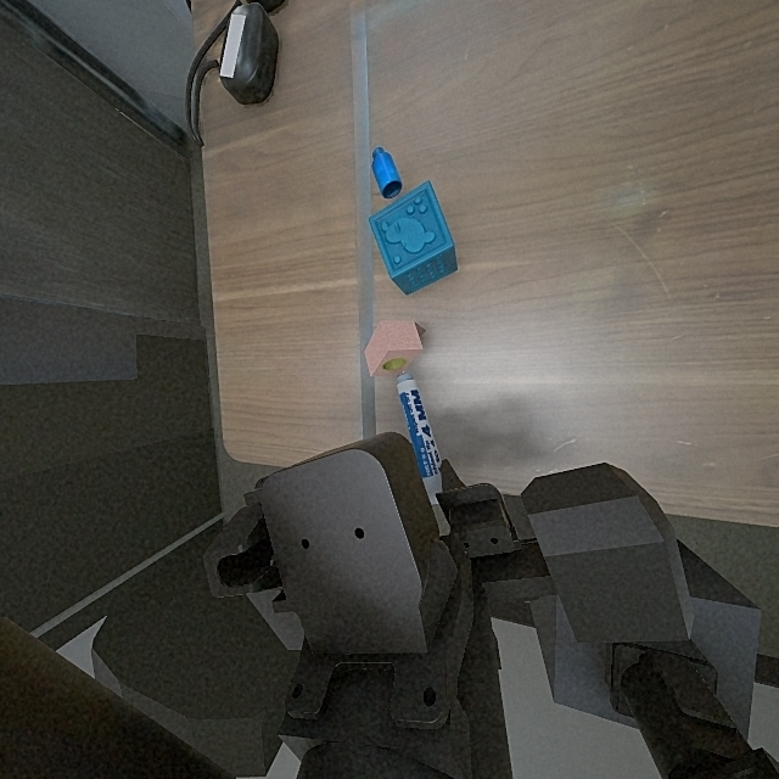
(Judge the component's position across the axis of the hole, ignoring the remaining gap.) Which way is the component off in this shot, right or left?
It's off to the right.
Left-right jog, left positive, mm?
5.5 mm
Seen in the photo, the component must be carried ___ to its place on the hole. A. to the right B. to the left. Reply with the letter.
B
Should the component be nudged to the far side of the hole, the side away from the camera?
No
